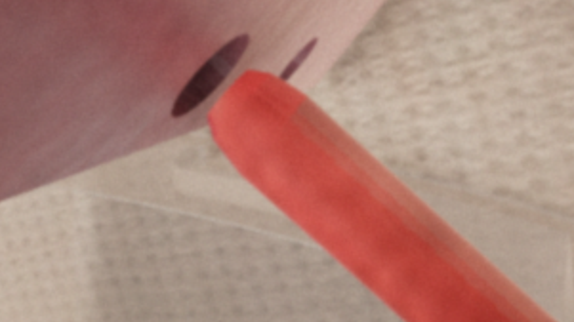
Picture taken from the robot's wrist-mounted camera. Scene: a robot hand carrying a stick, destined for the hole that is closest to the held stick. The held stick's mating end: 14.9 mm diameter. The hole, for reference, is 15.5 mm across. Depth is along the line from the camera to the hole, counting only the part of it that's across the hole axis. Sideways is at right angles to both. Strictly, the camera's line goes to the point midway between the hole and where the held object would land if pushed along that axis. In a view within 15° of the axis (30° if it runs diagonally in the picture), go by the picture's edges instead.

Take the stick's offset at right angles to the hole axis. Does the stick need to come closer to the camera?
Yes.

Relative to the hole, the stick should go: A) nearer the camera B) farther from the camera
A

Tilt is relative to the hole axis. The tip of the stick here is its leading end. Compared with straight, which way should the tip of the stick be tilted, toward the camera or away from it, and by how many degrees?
Away from the camera, 7°

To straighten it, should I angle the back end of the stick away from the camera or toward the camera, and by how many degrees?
Toward the camera, 7 degrees

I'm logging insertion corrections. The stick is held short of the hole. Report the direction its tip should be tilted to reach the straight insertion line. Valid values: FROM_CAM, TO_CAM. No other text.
FROM_CAM
